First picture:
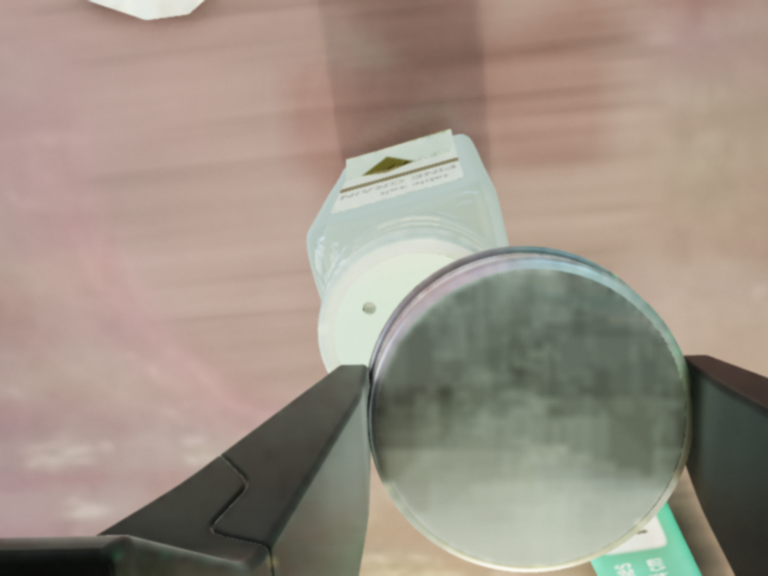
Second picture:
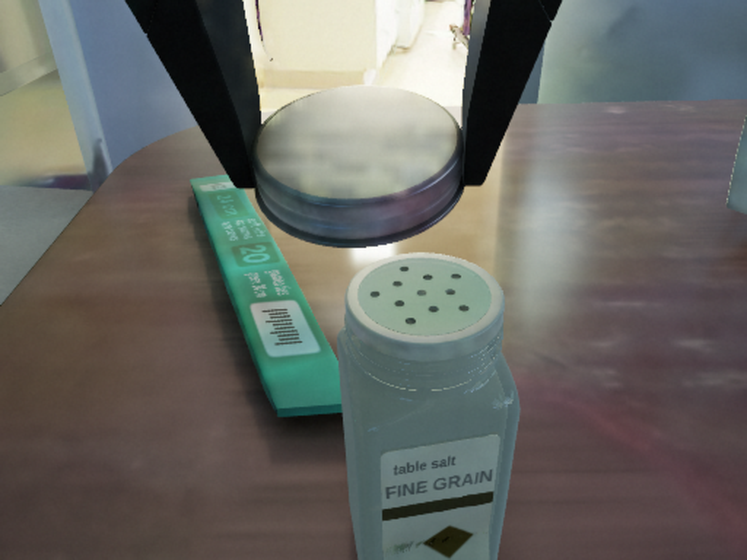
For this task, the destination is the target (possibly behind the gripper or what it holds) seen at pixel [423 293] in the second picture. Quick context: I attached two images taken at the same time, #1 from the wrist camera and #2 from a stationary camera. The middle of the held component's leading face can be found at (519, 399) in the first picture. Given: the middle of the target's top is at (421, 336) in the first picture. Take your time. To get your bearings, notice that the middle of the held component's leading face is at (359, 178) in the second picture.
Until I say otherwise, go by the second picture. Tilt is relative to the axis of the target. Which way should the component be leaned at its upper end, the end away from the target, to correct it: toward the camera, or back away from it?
Back away from it
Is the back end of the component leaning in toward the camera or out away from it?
toward
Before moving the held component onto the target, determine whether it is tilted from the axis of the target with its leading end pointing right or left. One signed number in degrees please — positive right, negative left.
0.7
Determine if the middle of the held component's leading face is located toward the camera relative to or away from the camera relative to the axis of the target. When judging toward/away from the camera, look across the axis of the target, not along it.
Toward
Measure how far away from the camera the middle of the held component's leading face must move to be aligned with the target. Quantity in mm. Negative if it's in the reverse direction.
2.8
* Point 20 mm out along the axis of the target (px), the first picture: (422, 385)
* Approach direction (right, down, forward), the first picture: [0.05, -0.33, 0.94]
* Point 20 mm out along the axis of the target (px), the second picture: (424, 220)
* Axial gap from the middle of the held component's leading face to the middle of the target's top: 31.9 mm
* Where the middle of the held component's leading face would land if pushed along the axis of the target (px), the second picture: (364, 300)
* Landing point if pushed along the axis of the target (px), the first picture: (497, 318)
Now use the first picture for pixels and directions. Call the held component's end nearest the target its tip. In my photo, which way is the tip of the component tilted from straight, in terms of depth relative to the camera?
Away from the camera
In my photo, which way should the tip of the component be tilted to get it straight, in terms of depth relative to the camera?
Toward the camera
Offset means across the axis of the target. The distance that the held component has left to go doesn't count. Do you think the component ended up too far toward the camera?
Yes
